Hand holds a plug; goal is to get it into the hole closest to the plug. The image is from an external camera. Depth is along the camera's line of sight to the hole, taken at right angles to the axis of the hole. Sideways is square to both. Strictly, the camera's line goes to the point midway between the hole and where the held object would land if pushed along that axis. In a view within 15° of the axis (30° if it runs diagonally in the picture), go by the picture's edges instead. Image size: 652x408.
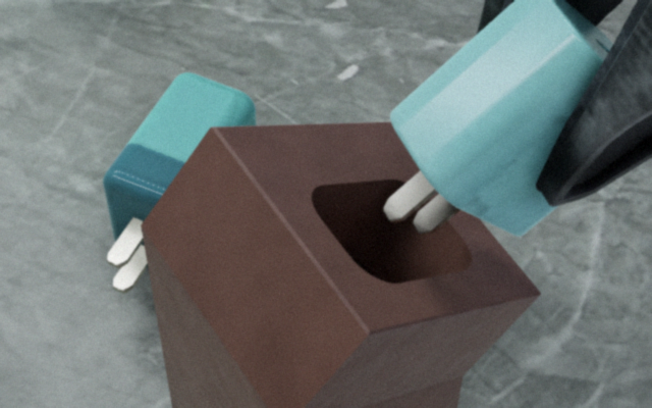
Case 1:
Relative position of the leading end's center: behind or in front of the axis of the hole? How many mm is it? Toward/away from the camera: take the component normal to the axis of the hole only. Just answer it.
in front, 3.3 mm
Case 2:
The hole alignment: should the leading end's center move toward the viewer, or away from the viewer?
away
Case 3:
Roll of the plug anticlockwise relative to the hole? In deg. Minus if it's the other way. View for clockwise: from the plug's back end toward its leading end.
-10.7
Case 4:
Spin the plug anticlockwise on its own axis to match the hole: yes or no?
yes
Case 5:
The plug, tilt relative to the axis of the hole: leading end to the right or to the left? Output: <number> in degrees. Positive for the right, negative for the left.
-8.7
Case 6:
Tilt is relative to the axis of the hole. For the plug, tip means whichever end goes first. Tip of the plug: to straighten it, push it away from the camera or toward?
Away
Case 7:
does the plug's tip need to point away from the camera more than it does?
yes
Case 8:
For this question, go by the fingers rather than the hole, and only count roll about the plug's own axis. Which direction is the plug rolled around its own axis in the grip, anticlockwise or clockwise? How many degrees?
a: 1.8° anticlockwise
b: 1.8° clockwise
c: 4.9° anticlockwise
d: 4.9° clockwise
b
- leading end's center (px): [402, 223]
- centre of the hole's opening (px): [394, 228]
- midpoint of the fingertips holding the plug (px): [553, 134]
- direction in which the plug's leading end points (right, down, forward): [-0.71, 0.63, 0.31]
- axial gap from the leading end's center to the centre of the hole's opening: 4.1 mm
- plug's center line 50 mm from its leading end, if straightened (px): [543, 56]
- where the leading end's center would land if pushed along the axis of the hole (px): [392, 235]
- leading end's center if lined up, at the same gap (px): [405, 216]
